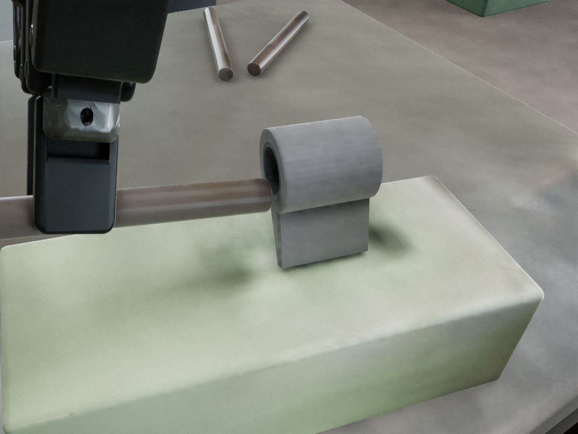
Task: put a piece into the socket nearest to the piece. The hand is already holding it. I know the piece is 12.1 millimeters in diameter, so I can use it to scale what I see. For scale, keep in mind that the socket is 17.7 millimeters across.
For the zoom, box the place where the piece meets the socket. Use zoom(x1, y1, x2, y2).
zoom(120, 110, 300, 290)
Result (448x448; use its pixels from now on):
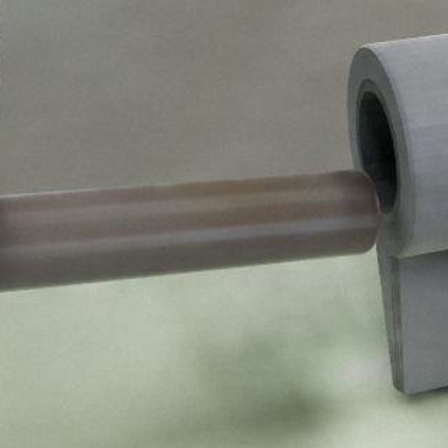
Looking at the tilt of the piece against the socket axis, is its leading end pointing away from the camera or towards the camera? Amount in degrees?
Away, 11°
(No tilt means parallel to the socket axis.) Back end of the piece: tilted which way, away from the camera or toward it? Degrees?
Toward the camera, 11°
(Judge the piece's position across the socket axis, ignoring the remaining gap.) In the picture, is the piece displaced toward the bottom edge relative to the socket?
Yes
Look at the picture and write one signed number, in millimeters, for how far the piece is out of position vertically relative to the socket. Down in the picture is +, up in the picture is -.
+7.9 mm
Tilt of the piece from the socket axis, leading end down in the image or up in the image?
Down
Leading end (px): (364, 211)
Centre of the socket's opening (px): (377, 152)
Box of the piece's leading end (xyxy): [346, 168, 383, 253]
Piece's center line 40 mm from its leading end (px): (84, 236)
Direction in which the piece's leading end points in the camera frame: [0.88, -0.10, 0.46]
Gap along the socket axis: 3.2 mm
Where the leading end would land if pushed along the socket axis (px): (385, 207)
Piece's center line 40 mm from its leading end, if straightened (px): (78, 258)
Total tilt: 12°
